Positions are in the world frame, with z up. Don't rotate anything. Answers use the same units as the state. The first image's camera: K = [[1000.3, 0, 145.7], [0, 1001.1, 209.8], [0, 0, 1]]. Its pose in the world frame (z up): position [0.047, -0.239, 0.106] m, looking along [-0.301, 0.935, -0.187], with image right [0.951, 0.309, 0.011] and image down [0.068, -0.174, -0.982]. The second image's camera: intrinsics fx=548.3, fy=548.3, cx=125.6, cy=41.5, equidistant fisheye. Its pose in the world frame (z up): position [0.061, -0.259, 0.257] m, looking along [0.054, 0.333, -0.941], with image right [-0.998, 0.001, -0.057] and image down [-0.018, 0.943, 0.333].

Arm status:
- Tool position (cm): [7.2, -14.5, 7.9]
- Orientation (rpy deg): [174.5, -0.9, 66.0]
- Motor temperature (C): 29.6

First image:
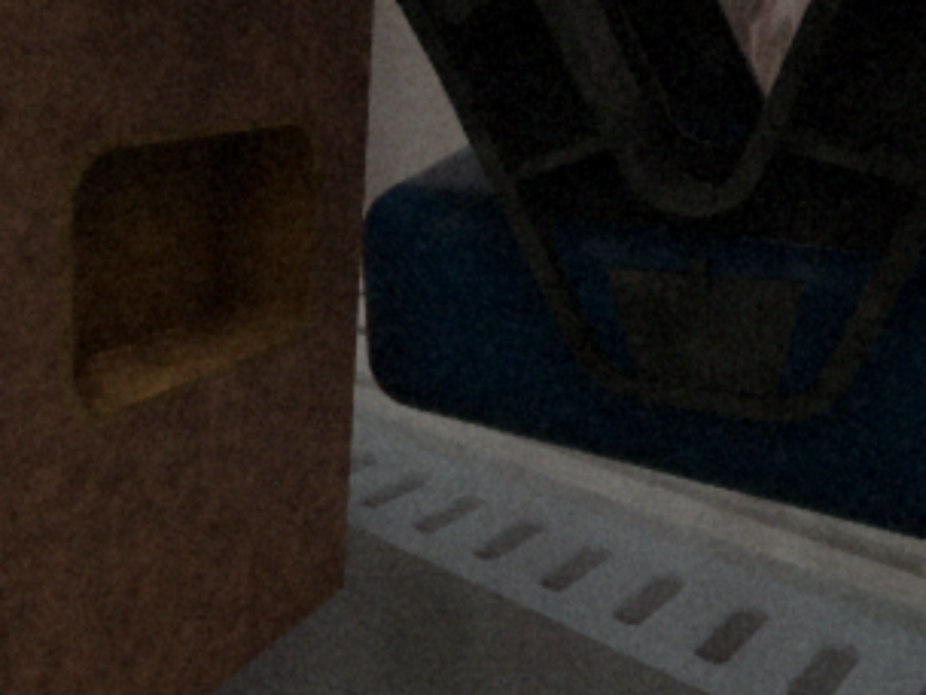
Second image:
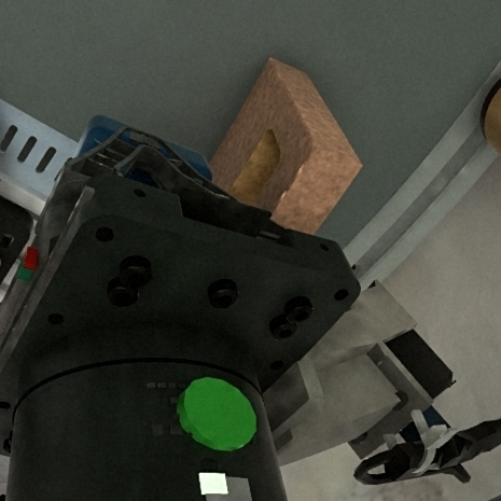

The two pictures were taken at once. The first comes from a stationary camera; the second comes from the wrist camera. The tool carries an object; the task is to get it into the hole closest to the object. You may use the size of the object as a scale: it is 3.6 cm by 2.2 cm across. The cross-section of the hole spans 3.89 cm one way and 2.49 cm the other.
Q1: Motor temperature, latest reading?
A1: 29.6 C
